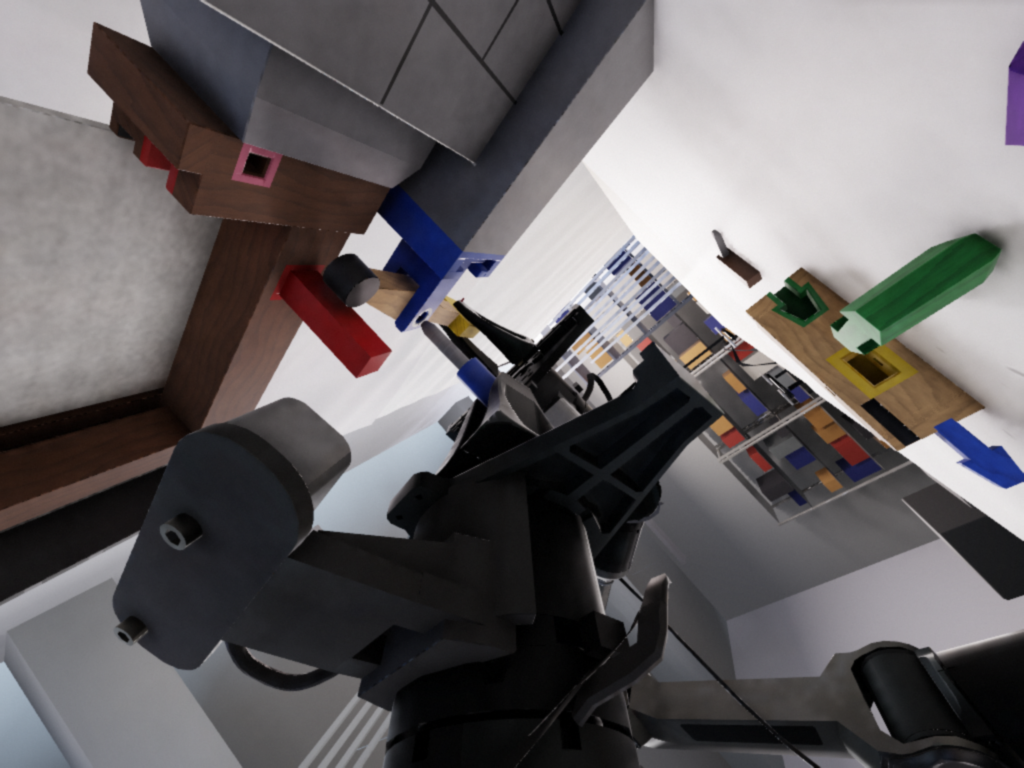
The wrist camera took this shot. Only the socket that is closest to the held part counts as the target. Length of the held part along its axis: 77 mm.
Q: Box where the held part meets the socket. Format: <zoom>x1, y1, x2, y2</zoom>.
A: <zoom>360, 280, 460, 380</zoom>
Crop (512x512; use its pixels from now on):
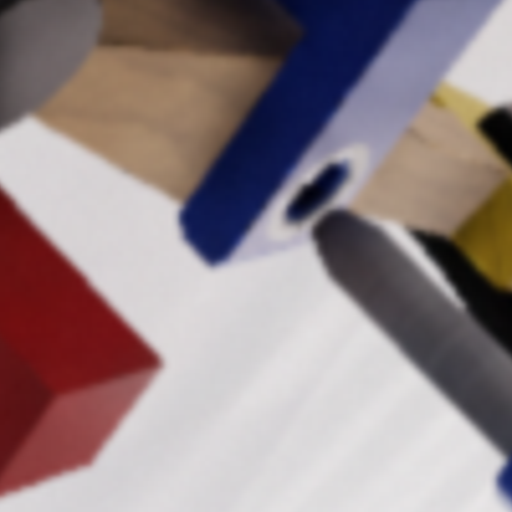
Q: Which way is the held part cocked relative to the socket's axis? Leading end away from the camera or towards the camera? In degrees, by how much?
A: 3 deg away
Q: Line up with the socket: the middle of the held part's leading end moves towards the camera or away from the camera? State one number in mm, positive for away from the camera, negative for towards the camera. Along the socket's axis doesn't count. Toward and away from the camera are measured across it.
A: +7.3
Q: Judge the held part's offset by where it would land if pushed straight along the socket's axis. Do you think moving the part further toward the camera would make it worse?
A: Yes
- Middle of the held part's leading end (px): (325, 220)
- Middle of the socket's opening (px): (318, 192)
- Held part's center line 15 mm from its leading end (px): (419, 317)
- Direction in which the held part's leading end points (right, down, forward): [-0.70, -0.71, 0.09]
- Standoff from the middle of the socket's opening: 5.2 mm
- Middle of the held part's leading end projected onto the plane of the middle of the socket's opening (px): (291, 186)
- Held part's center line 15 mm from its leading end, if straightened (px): (421, 318)
